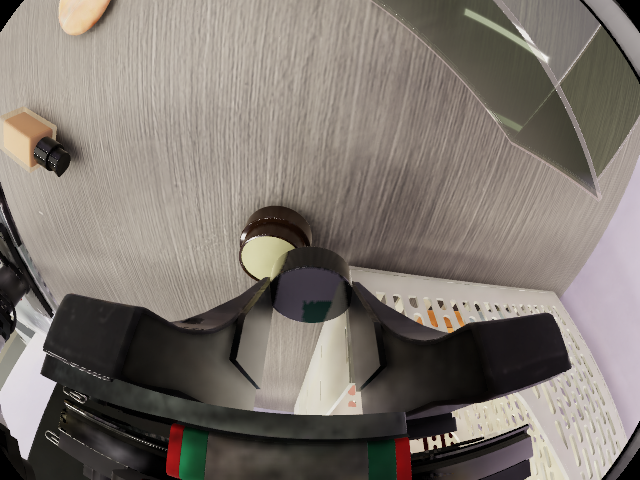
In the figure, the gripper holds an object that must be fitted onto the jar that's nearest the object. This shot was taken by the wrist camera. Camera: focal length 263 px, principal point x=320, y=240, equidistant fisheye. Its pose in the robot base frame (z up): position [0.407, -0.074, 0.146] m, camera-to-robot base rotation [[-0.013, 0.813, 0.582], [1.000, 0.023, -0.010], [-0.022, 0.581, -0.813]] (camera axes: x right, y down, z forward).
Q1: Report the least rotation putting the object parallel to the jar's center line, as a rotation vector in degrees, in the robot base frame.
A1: [1, -1, 0]

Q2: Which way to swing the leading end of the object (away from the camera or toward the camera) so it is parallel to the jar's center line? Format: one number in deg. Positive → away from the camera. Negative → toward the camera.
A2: 1

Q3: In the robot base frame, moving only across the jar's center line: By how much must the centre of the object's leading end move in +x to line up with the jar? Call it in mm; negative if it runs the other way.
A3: -3.1

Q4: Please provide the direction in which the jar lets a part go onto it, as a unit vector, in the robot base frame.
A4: [0.00, 0.00, -1.00]

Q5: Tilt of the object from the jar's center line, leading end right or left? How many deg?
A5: Left, 1°

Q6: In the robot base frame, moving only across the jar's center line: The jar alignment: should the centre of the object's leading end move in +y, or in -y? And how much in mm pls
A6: -y, 24.2 mm

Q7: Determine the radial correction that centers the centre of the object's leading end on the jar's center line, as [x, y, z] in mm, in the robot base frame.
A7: [-3.1, -24.2, 0.0]

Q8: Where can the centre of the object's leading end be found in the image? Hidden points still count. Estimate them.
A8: x=311, y=277

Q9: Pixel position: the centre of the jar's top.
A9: x=271, y=262

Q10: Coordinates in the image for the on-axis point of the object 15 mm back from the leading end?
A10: x=310, y=297

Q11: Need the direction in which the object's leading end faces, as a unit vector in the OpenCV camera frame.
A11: [0.00, -0.59, 0.81]

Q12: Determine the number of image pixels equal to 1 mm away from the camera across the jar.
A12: 1.3

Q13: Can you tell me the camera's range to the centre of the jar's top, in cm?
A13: 15.6 cm

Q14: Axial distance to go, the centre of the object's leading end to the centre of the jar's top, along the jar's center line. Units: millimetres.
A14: 8.6 mm

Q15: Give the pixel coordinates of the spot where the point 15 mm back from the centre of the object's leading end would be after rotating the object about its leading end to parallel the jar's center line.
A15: x=309, y=297

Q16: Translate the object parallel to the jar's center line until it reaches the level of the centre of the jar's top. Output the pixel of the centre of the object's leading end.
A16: x=311, y=267

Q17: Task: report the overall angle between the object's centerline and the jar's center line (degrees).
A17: 1°
